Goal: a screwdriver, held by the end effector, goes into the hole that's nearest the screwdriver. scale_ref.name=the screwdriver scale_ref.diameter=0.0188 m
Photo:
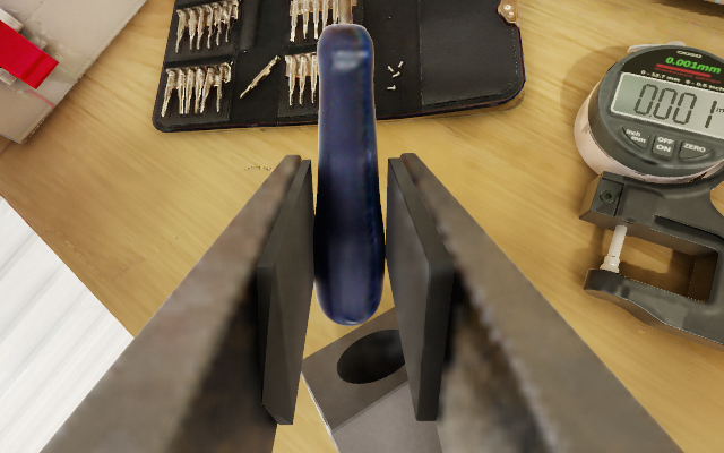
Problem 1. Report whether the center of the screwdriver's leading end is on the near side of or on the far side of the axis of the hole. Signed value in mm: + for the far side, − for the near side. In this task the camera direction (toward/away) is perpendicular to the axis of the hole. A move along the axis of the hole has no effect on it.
1.5
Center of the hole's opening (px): (375, 353)
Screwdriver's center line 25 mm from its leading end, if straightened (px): (315, 234)
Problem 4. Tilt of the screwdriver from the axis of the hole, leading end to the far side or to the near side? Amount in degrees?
6° to the far side
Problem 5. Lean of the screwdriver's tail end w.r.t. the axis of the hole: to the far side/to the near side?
Near side
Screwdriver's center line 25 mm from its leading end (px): (347, 229)
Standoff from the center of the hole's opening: 12.0 mm
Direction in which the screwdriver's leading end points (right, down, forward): [0.02, 0.96, 0.27]
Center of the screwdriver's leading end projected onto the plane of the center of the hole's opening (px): (365, 355)
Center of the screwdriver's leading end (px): (350, 318)
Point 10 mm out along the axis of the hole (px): (362, 322)
